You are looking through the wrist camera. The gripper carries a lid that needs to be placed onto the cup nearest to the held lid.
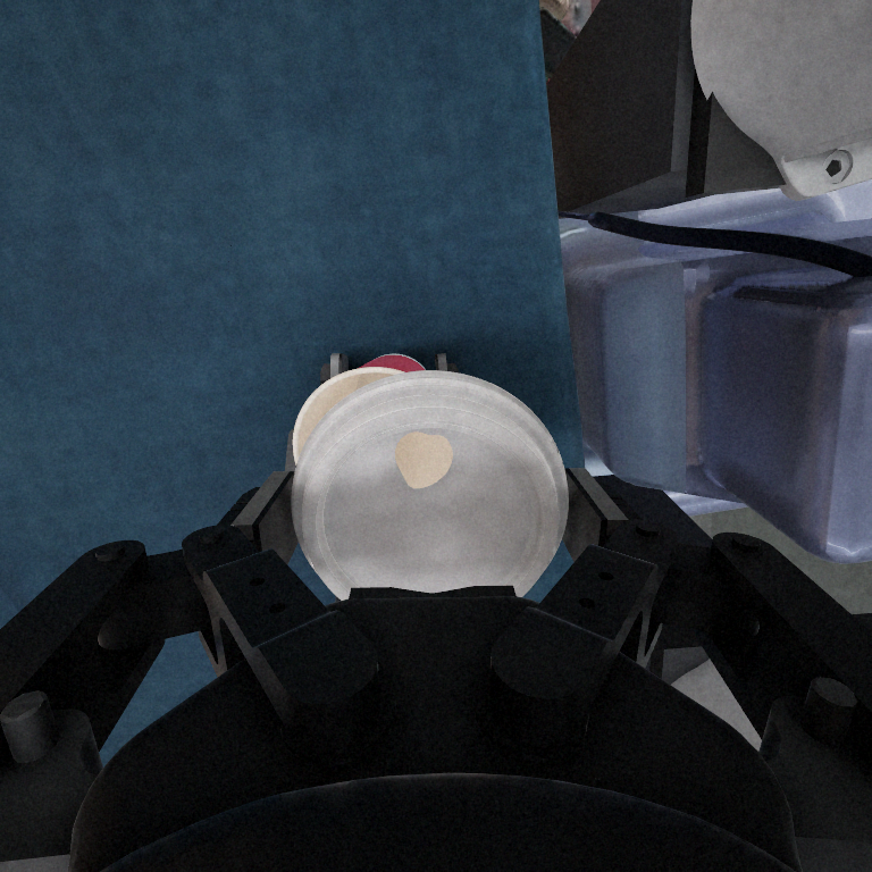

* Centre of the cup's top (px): [377, 451]
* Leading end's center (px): [430, 504]
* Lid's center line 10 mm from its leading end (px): [430, 521]
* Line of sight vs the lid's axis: 28.3°
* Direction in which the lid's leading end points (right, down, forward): [-0.02, -0.34, 0.94]
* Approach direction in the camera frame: [-0.01, -0.34, 0.94]
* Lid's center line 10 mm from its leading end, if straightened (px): [430, 521]
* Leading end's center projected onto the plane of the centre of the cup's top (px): [431, 424]
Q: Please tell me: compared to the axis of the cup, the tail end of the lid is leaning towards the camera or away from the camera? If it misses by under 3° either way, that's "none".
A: none
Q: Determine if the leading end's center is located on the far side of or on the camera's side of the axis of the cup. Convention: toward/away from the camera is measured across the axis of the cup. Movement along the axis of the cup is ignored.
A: Camera's side
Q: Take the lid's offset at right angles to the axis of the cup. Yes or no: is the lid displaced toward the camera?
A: Yes
